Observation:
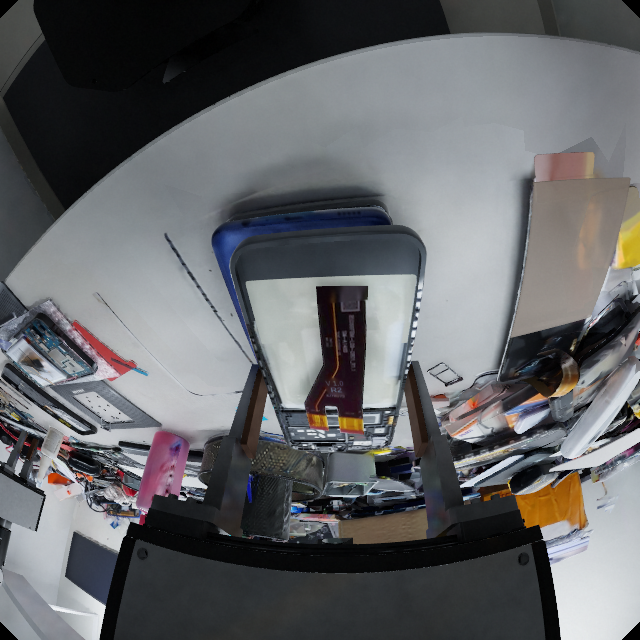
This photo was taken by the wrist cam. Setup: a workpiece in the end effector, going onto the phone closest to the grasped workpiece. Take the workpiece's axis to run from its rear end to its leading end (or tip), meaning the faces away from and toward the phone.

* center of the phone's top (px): (318, 356)
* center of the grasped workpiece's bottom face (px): (335, 374)
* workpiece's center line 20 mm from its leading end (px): (334, 405)
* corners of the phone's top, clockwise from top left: (205, 234), (392, 215), (378, 418), (282, 421)
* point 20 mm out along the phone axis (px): (317, 386)
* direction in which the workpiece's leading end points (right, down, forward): [0.05, -0.65, 0.76]
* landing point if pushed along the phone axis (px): (334, 356)
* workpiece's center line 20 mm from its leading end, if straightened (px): (335, 407)
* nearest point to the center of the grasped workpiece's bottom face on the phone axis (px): (317, 373)
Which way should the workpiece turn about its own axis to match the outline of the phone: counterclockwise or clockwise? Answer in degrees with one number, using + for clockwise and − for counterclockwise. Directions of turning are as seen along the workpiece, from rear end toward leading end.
-2
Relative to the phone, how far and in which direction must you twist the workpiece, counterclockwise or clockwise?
Twist it 2° counterclockwise.
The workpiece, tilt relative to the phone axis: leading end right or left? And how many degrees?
right, 1°
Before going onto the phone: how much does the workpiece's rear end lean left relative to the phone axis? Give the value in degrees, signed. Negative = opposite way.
1
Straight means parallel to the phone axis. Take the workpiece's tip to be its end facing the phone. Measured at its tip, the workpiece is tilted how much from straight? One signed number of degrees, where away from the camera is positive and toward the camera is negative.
+4°
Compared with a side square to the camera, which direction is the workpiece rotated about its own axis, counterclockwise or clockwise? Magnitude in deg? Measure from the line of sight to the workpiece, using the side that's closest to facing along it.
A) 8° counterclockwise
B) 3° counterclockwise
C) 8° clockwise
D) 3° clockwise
B
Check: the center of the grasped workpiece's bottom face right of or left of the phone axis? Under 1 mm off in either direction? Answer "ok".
right
